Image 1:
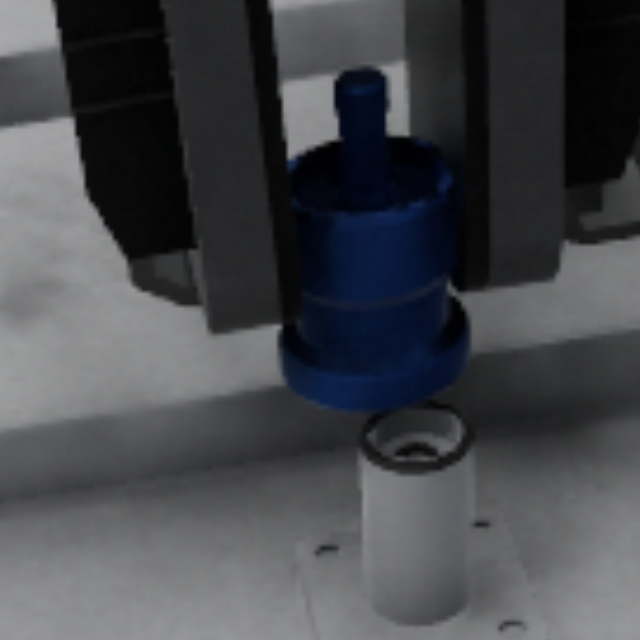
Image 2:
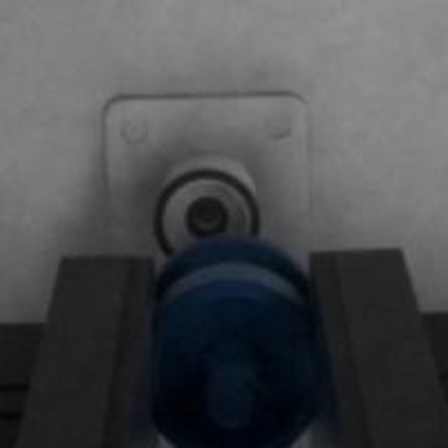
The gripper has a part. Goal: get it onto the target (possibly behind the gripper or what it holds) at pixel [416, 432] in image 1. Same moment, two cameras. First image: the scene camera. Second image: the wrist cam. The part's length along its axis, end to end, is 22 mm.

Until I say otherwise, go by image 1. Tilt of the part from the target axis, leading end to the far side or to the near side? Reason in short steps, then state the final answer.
If it were straight, the part would be seen about 55° from end-on
It's seen about 59° from end-on
Its rear end leans 59 - 55 = 4° to the far side, so its leading end points to the near side
Final answer: Near side

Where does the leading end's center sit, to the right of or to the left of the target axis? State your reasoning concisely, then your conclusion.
Leading end at (375, 364), target at (416, 432)
Gap along the axis ≈ 1.0 mm
Pushed straight on, it lands at (375, 375)
Its miss has a component of 39.2 px left
Scale that way ≈ 13.4 px/mm
Offset = 39.2 / 13.4 = 2.9 mm
Final answer: Left

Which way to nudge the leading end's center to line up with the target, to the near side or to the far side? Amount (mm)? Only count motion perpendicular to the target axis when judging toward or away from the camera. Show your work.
Leading end at (375, 364), target at (416, 432)
Gap along the axis ≈ 1.0 mm
Pushed straight on, it lands at (375, 375)
Its miss has a component of 58.8 px to the far side
Scale that way ≈ 8.1 px/mm
Offset = 58.8 / 8.1 = 7.3 mm
Final answer: 7.3 mm to the near side
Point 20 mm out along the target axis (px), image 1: (412, 185)
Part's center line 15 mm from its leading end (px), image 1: (366, 177)
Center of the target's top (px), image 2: (206, 223)
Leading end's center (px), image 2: (229, 322)
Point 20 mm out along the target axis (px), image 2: (204, 259)
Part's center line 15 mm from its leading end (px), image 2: (231, 373)
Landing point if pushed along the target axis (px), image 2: (229, 320)

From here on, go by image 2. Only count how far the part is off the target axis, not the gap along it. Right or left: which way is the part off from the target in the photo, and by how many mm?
Right, 1.8 mm
